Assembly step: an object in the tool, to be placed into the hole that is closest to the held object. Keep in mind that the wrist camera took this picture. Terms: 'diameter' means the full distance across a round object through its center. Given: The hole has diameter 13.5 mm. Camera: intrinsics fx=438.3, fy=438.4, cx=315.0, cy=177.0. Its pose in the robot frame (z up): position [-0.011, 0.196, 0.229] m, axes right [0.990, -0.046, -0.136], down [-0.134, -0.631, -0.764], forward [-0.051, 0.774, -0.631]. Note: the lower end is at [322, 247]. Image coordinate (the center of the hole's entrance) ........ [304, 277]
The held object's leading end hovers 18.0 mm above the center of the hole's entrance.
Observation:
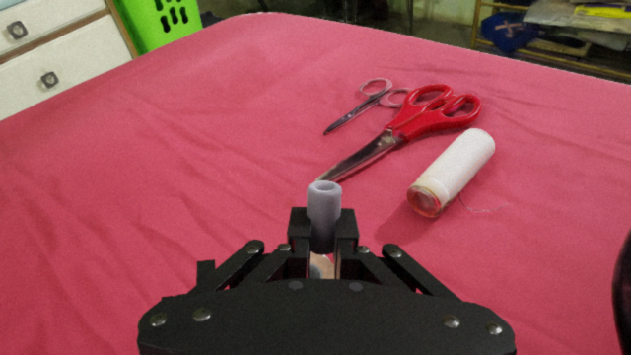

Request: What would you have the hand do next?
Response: Tilt the object's rear end 12° left and 16° to the near side, pivoting on its lower end. Move the object 9.3 mm left and 2.1 mm to the far side. Then guide it straight in.

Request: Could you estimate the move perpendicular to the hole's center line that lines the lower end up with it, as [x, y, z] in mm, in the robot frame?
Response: [-9.5, 0.9, 0.0]

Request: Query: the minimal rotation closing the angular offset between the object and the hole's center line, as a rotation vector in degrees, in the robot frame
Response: [17, -10, 0]

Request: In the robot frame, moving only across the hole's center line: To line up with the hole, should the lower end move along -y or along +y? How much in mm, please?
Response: +y, 0.9 mm
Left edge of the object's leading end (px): [305, 247]
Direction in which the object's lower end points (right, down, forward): [-0.03, 0.92, 0.38]
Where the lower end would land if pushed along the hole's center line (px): [327, 276]
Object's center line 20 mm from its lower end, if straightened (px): [314, 208]
